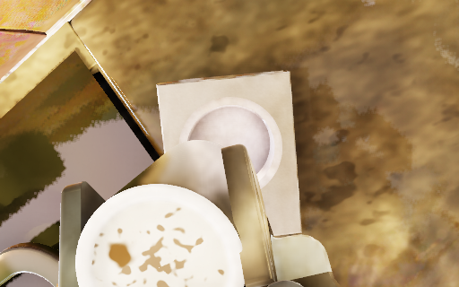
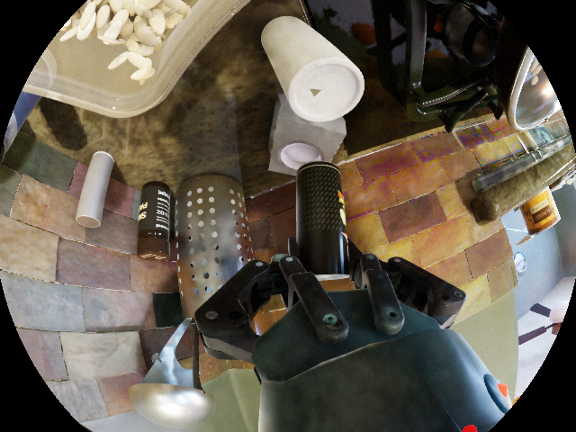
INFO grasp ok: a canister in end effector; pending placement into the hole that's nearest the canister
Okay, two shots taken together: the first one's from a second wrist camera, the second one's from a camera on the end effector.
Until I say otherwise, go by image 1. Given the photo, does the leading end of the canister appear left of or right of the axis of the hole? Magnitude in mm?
left, 14.9 mm
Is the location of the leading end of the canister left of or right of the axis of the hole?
left
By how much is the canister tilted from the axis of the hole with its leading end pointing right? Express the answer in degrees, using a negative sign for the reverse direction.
8
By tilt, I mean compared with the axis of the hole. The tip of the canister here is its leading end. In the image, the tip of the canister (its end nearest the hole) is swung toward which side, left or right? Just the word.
right
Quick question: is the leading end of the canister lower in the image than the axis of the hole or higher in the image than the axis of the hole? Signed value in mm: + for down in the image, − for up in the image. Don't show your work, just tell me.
12.1
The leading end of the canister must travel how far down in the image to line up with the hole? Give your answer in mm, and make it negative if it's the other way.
-12.1
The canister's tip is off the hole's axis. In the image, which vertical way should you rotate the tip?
Up
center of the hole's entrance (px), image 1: [230, 148]
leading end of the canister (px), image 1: [199, 186]
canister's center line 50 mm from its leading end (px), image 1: [181, 220]
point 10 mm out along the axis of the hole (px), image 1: [232, 152]
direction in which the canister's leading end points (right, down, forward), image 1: [0.05, -0.12, 0.99]
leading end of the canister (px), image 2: [318, 173]
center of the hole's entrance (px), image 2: [300, 157]
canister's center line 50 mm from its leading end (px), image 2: [322, 226]
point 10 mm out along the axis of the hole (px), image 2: [299, 165]
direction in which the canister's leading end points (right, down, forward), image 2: [0.00, -0.93, 0.37]
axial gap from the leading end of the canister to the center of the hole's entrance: 23.4 mm
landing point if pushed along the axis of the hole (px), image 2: [319, 154]
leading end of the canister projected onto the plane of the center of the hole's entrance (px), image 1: [198, 175]
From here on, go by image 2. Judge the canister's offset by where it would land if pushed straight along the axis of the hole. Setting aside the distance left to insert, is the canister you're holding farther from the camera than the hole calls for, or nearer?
Nearer
